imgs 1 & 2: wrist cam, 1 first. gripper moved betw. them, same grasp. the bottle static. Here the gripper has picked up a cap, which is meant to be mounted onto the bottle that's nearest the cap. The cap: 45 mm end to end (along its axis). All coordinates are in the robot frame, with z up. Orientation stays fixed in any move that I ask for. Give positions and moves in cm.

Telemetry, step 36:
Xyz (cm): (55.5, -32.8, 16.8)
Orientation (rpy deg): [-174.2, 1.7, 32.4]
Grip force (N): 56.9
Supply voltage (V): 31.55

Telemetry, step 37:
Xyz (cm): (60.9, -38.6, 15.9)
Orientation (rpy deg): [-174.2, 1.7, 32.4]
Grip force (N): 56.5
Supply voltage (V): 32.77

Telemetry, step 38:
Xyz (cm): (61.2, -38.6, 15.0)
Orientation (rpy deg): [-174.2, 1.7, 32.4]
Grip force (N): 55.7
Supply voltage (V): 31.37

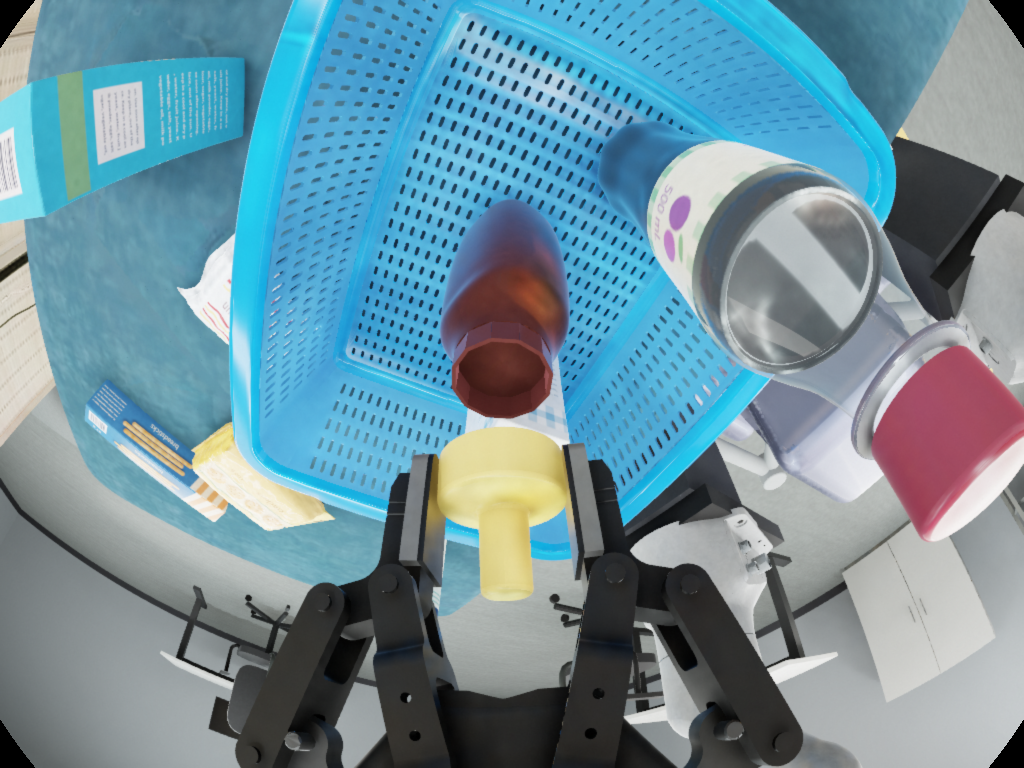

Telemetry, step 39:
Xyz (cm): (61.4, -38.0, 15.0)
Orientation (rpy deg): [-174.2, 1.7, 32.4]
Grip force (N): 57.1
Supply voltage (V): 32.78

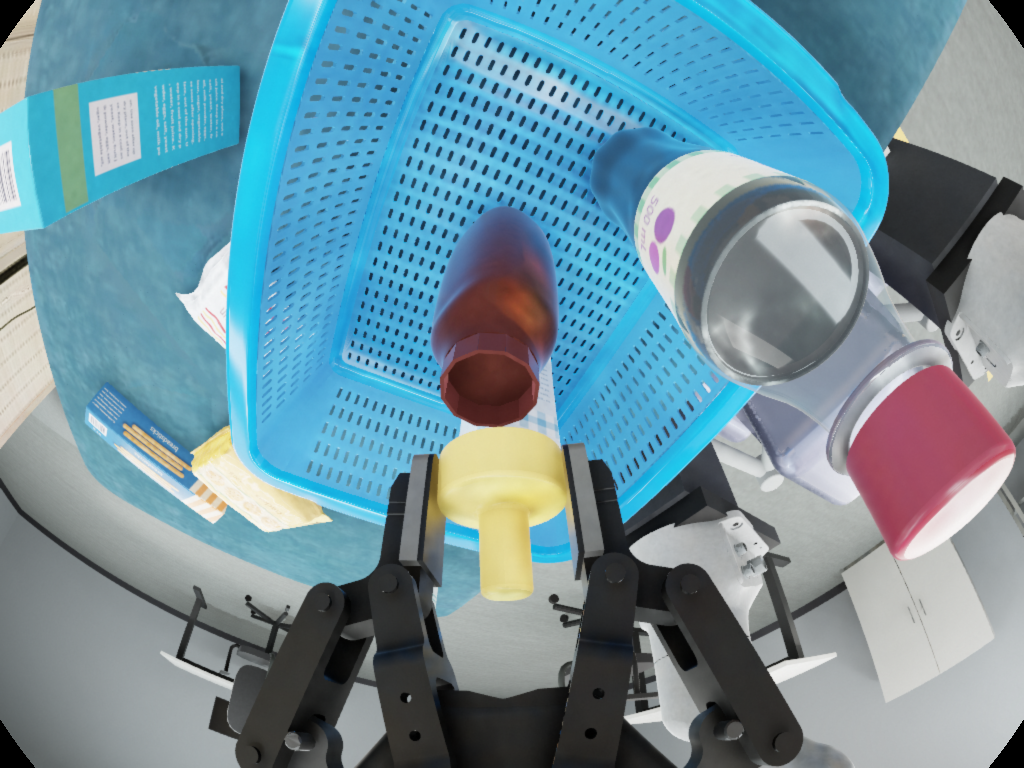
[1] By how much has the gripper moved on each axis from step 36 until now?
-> (5.9, -5.2, -1.8)
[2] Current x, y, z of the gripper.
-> (61.4, -38.0, 15.0)
